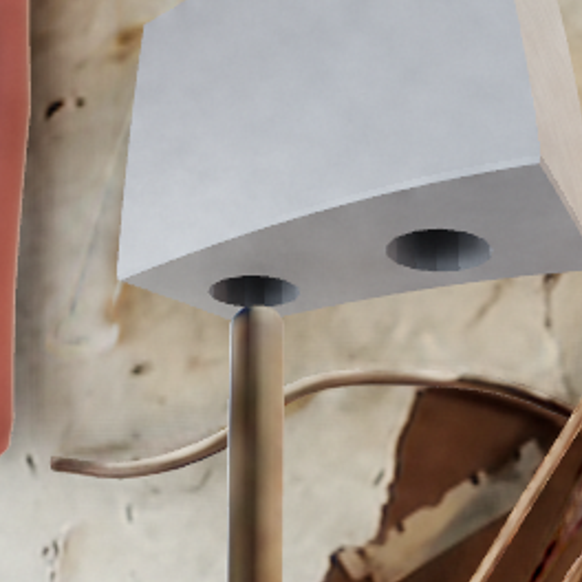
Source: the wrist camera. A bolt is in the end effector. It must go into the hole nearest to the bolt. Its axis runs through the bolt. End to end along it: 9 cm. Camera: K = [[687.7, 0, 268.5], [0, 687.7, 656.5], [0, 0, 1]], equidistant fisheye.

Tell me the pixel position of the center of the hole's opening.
[254, 292]
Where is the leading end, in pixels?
[257, 312]
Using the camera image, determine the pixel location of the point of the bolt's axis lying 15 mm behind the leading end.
[255, 444]
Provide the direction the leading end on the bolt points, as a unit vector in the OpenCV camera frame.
[0.01, -1.00, -0.06]
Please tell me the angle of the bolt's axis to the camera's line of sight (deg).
64.8
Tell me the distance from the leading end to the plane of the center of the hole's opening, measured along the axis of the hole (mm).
5.4
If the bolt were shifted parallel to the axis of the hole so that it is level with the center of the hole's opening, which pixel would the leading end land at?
[258, 268]
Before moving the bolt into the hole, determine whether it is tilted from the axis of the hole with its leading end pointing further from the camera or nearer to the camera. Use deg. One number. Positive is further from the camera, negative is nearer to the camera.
5.2
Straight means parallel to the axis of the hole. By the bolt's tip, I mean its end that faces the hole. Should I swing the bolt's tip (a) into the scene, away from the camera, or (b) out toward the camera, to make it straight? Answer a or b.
b
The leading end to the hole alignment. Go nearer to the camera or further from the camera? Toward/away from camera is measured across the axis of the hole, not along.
further
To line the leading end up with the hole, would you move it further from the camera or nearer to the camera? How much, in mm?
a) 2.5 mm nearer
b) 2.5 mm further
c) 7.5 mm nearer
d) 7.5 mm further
d
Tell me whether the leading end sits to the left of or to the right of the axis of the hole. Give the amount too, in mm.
0.4 mm right
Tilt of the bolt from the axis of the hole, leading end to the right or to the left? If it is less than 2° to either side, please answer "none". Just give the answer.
none
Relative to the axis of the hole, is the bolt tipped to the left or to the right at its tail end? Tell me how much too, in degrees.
0.5° right
